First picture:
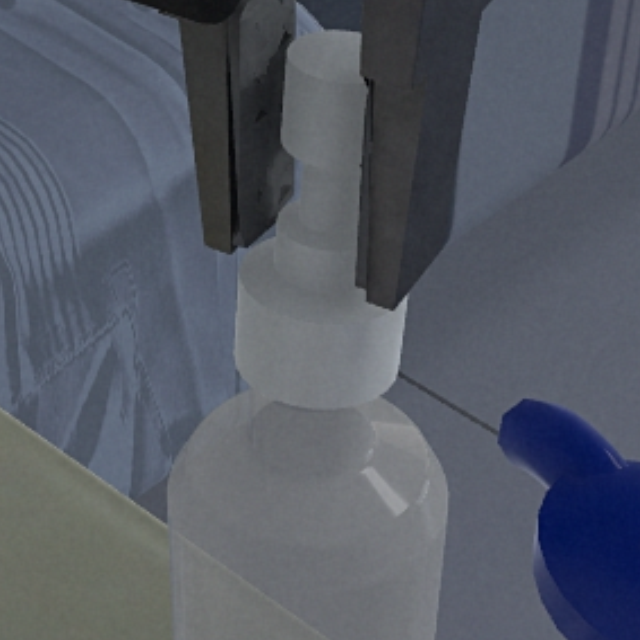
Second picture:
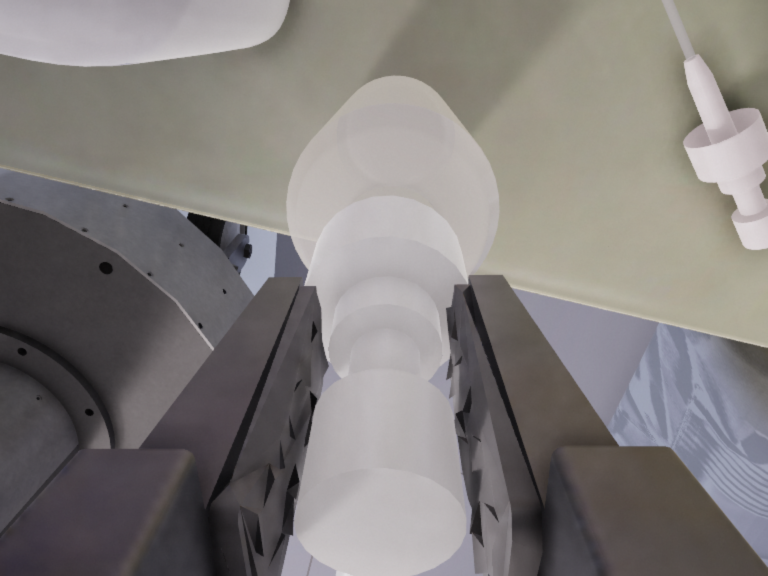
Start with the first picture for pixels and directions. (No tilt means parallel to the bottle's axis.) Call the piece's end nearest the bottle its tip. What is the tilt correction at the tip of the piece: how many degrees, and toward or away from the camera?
7.6° away from the camera
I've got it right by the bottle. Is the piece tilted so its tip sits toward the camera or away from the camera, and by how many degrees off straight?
Tip toward the camera, 7.6°
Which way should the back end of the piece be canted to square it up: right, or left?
It should be canted left.
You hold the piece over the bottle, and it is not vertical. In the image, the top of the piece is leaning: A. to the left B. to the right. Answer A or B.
B
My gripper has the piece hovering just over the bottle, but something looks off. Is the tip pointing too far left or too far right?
Too far left.
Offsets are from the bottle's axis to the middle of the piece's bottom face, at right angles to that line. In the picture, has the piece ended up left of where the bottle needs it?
No
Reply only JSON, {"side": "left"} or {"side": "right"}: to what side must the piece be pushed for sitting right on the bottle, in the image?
{"side": "left"}
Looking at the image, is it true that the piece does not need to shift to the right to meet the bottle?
Yes
